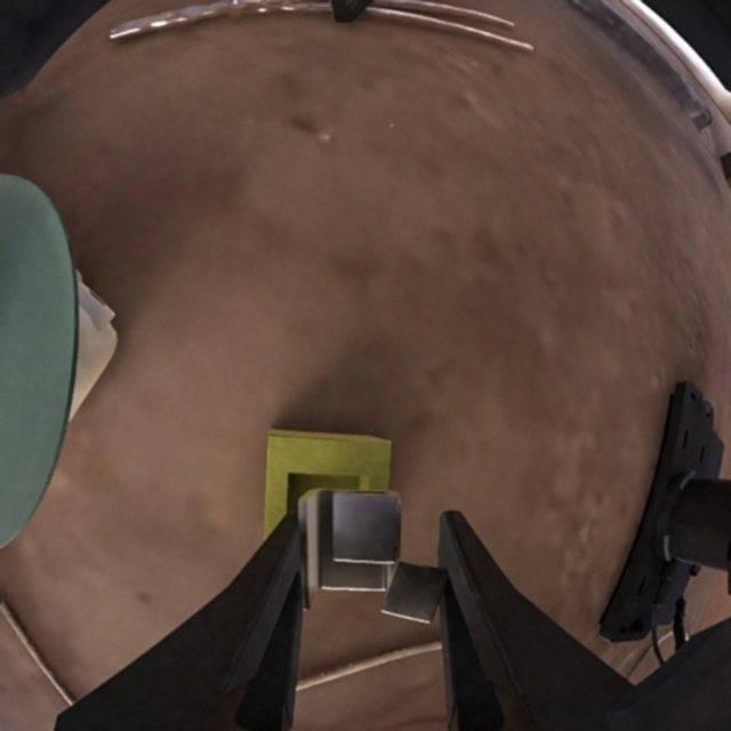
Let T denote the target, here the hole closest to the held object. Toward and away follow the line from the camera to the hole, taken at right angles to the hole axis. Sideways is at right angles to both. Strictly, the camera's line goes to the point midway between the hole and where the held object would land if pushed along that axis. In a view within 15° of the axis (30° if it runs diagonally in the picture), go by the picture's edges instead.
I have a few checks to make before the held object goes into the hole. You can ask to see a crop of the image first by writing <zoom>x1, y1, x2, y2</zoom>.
<zoom>260, 390, 470, 600</zoom>
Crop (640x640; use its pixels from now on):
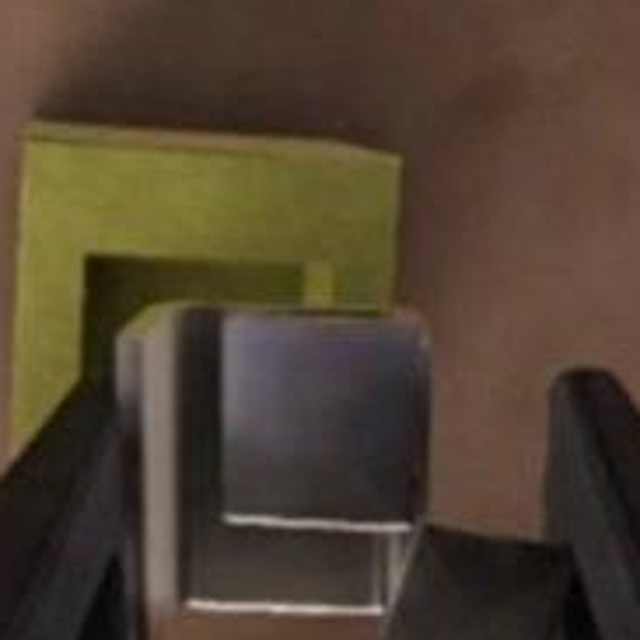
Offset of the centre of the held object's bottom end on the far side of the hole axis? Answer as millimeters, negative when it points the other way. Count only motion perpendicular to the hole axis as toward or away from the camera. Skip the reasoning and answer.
+4.5
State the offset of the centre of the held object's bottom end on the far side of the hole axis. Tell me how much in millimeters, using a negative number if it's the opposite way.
+4.5
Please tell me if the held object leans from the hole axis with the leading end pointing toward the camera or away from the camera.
away
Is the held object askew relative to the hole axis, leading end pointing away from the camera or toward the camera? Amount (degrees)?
away, 9.9°
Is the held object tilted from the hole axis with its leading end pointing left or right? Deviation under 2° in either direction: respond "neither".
right
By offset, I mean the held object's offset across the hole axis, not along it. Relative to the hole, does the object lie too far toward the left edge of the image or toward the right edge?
It lies too far toward the right edge.
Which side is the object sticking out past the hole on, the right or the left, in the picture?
right
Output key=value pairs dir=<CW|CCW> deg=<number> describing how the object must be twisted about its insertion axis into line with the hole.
dir=CW deg=2.9
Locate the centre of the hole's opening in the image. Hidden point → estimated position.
(202, 404)
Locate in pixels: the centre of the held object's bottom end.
(283, 459)
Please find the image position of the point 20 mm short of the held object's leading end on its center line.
(270, 529)
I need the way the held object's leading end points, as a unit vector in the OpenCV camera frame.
[0.02, 0.17, 0.98]
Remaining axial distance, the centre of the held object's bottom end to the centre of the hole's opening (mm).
13.8 mm
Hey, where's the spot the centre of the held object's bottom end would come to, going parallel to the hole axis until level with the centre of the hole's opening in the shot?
(256, 418)
